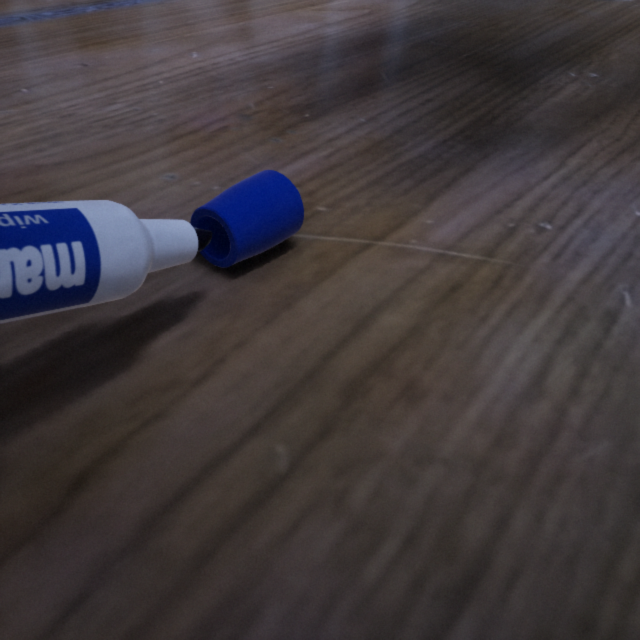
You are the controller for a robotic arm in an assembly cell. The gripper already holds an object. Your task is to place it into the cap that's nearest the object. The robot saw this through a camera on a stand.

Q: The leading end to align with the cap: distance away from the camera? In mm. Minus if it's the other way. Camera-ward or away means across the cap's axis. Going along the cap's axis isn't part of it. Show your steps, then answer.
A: Leading end at [210, 240], cap at [212, 238]
Gap along the axis ≈ 7.0 mm
Pushed straight in, it lands at [232, 228]
Its miss has a component of 22.6 px towards the camera
Scale that way ≈ 2.71 px/mm
Offset = 22.6 / 2.71 = 8.3 mm
So: 8.3
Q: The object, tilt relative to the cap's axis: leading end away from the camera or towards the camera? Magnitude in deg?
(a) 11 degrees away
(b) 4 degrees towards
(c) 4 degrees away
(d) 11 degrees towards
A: a
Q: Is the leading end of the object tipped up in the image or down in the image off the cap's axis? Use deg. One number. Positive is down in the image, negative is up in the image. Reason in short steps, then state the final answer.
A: Leading end at [210, 240]
30 mm back along its center line: [94, 254]
If it were straight, that would be at [96, 301]
The difference has a component of 41.6 px up in the image
At about 5.64 px/mm, that's 41.6 / 5.64 = 7.4 mm
Its rear end leans asin(7.4 / 30) = 14° that way, so its leading end points down in the image
So: 14
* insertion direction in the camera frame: [0.59, -0.46, 0.66]
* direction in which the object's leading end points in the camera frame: [0.55, -0.19, 0.81]
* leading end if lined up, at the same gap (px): [190, 250]
